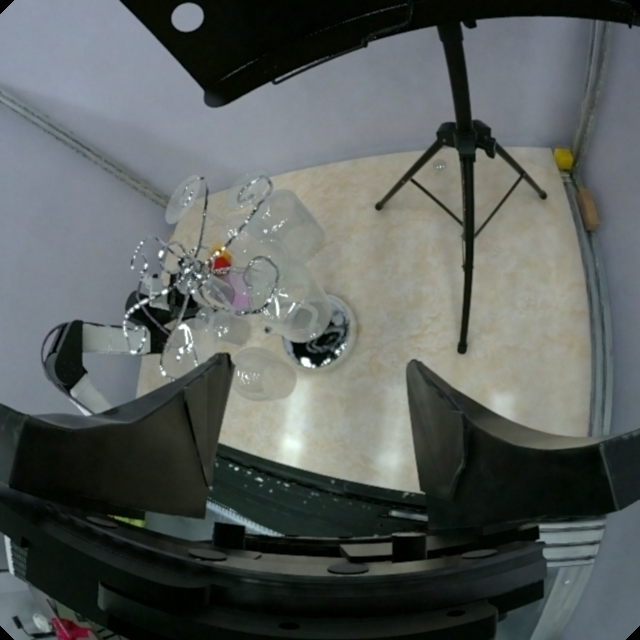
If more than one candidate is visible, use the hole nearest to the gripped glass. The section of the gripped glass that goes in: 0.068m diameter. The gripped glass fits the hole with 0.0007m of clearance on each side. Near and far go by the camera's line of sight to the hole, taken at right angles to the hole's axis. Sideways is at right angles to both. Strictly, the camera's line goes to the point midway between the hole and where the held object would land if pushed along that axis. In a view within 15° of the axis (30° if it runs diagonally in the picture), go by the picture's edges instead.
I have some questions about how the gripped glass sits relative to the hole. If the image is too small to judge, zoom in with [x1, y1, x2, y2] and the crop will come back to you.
[160, 250, 260, 350]
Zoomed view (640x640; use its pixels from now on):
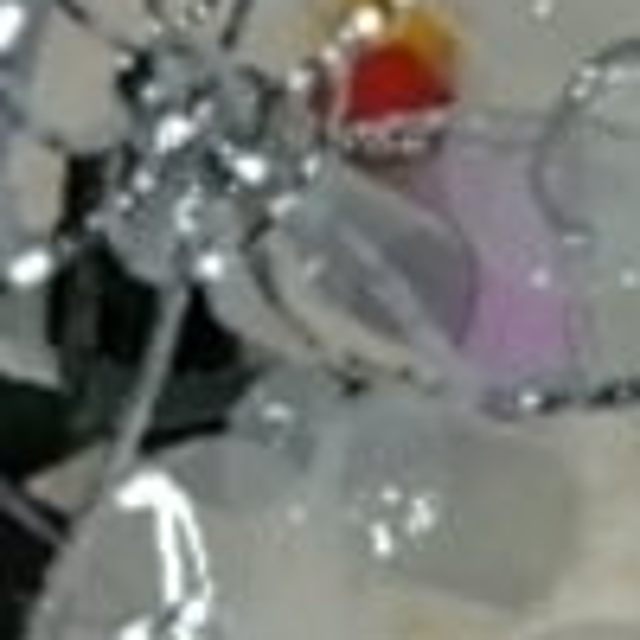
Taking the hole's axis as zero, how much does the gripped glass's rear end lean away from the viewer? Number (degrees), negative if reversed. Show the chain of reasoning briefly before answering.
If it were straight, the gripped glass would be seen about 47° from end-on
It's seen about 50° from end-on
Its rear end leans 50 - 47 = 3° away from the viewer, so its leading end points toward the viewer
Final answer: 3
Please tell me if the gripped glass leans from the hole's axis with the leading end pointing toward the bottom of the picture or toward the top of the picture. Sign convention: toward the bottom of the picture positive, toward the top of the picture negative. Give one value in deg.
2
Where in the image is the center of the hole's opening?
(407,308)
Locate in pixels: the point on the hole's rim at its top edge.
(446,222)
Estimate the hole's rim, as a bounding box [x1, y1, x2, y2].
[340, 219, 477, 397]
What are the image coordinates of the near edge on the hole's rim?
(465,335)
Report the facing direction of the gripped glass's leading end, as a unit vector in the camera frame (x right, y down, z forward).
[0.44, 0.30, 0.85]
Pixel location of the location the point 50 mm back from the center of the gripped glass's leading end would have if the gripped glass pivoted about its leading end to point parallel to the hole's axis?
(310,263)
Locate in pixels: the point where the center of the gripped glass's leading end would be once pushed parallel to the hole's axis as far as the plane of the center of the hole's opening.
(407,308)
